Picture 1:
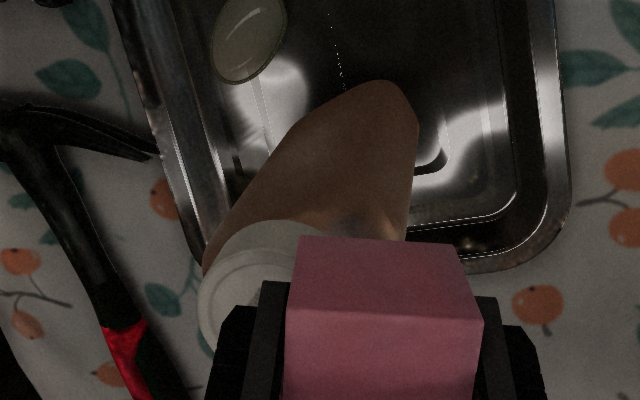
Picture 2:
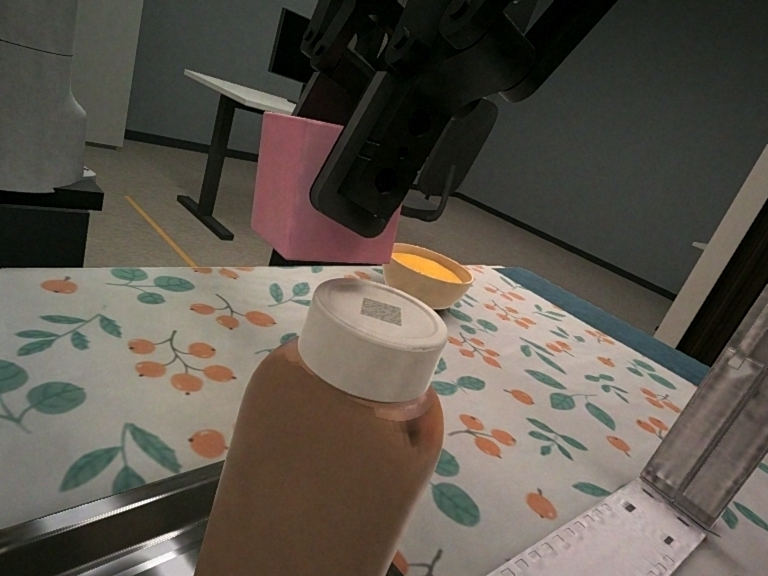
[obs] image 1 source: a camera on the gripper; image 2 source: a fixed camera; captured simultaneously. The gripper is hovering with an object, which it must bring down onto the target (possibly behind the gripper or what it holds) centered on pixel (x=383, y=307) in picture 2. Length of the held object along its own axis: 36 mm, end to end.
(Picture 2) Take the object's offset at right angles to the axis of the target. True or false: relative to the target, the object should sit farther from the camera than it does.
False
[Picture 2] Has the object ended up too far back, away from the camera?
Yes
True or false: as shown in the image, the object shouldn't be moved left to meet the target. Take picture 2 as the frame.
True
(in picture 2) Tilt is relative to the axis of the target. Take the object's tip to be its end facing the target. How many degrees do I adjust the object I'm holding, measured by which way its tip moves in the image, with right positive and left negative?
-8°
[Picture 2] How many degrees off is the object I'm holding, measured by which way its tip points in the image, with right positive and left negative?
8°
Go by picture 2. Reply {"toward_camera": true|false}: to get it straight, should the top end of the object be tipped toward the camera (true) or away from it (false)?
{"toward_camera": true}
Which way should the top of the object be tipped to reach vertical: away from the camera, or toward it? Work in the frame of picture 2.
toward
